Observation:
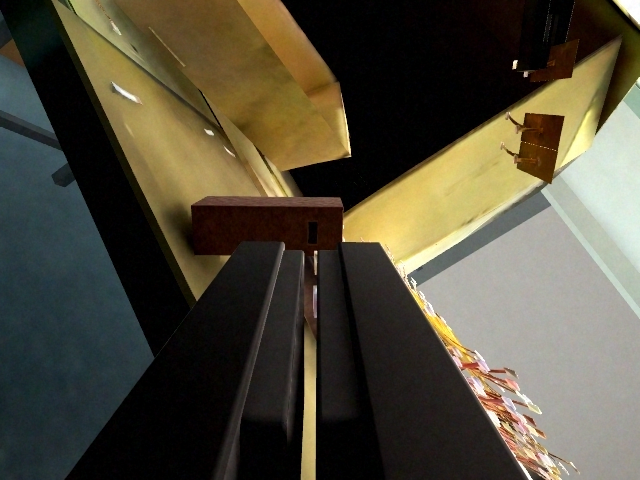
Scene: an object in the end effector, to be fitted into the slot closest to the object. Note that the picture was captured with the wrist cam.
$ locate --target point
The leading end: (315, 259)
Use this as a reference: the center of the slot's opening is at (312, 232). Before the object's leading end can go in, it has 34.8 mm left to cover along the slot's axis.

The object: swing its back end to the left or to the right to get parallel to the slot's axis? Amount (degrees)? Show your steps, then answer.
Leading end at (315, 259)
20 mm back along its center line: (316, 278)
If it were straight, that would be at (315, 279)
The difference has a component of 1.2 px to the right
At about 3.15 px/mm, that's 1.2 / 3.15 = 0.4 mm
Its back end leans asin(0.4 / 20) = 1° that way, so its leading end points to the left
Final answer: Left, 1 degree
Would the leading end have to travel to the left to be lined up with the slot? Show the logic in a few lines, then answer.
Leading end at (315, 259), slot at (312, 232)
Gap along the axis ≈ 34.8 mm
Pushed straight in, it lands at (316, 236)
Its miss has a component of 3.9 px to the right
Scale that way ≈ 2.23 px/mm
Offset = 3.9 / 2.23 = 1.7 mm
Final answer: Yes
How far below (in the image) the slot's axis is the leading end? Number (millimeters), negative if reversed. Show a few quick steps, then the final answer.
Leading end at (315, 259), slot at (312, 232)
Gap along the axis ≈ 34.8 mm
Pushed straight in, it lands at (316, 236)
Its miss has a component of 3.5 px toward the bottom of the picture
Scale that way ≈ 2.16 px/mm
Offset = 3.5 / 2.16 = 1.6 mm
Final answer: 1.6
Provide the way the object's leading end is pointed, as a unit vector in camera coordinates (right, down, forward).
[-0.02, -0.25, 0.97]
